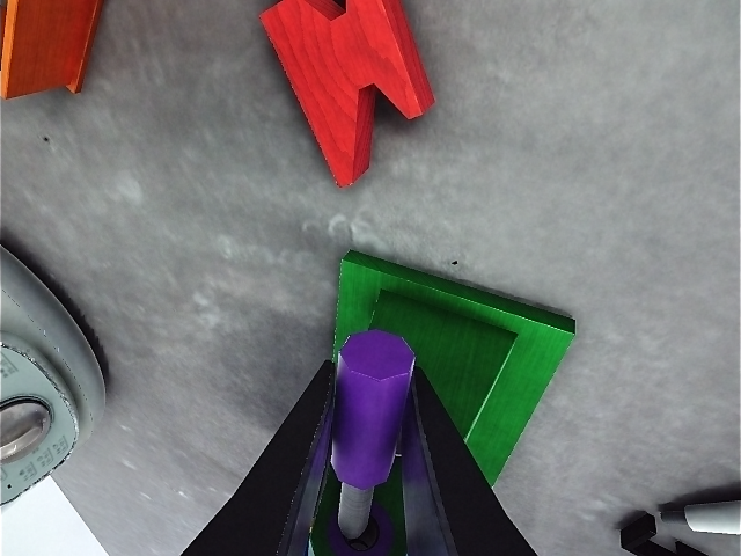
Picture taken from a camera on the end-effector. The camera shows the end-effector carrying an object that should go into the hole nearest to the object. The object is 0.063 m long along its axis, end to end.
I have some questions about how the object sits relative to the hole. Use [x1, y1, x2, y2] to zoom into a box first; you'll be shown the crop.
[290, 436, 410, 556]
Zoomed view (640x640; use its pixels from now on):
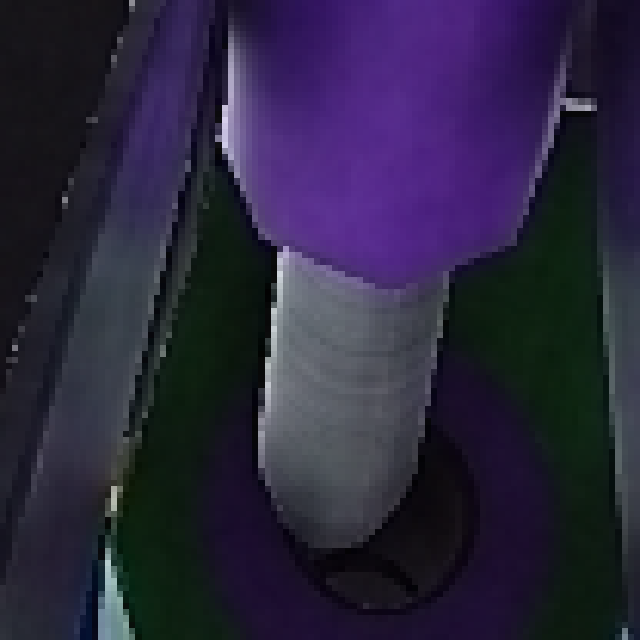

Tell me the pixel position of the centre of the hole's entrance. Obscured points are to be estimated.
(379, 508)

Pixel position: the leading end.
(331, 492)

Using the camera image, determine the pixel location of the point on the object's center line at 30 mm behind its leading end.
(386, 122)

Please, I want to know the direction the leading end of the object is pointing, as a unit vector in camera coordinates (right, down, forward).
[-0.10, 0.84, 0.53]

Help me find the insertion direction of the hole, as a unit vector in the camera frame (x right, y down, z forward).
[-0.10, 0.80, 0.59]

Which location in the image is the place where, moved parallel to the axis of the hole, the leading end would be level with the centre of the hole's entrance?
(330, 500)

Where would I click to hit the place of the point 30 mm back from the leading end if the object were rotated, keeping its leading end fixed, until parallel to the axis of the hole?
(380, 168)

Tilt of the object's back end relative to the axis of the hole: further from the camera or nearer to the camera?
further

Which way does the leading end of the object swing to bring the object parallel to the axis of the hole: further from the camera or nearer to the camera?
further

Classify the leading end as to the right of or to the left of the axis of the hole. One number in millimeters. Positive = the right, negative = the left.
-2.6

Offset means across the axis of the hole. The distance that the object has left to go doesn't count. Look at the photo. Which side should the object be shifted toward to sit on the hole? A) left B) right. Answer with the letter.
B
